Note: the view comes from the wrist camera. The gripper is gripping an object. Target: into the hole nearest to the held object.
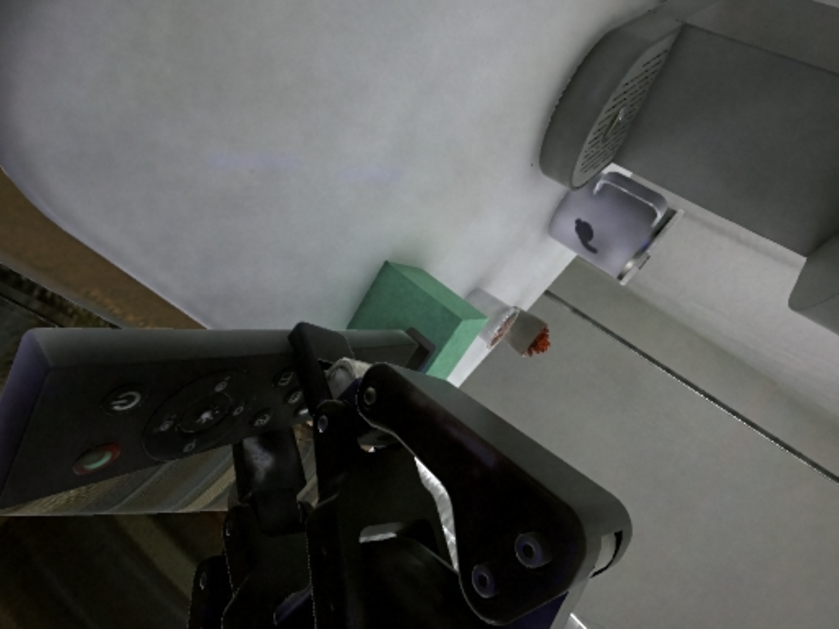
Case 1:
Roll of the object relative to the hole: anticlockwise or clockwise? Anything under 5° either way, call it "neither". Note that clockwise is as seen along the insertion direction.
neither
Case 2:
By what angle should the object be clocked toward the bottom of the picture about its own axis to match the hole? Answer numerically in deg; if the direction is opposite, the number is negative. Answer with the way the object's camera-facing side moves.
+1
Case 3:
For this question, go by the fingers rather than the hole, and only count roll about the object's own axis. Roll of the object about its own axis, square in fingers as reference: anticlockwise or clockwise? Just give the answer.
Anticlockwise
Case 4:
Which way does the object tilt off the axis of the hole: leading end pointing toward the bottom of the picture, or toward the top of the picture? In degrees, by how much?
Down, 3°
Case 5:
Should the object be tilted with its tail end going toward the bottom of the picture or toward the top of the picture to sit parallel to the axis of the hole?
Down
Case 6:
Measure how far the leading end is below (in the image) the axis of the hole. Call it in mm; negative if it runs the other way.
-5
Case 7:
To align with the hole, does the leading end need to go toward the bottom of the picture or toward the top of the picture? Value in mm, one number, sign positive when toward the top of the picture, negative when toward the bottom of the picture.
-5
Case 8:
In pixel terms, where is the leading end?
[392, 363]
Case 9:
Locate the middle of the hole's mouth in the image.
[399, 370]
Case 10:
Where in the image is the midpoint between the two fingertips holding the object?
[284, 369]
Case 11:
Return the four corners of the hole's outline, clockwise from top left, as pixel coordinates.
[406, 332], [430, 351], [392, 408], [371, 388]
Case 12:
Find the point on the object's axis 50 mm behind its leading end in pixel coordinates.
[333, 372]
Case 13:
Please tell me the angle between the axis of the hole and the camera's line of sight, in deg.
31°
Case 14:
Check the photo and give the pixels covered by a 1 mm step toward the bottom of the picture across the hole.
1.8
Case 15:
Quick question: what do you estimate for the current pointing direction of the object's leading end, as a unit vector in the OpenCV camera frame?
[0.46, 0.04, 0.89]
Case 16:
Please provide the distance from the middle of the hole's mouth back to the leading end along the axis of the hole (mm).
2 mm
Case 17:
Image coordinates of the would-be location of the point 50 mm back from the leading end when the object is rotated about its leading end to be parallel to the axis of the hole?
[333, 378]
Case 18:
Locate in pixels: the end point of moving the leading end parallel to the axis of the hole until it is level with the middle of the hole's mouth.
[393, 363]
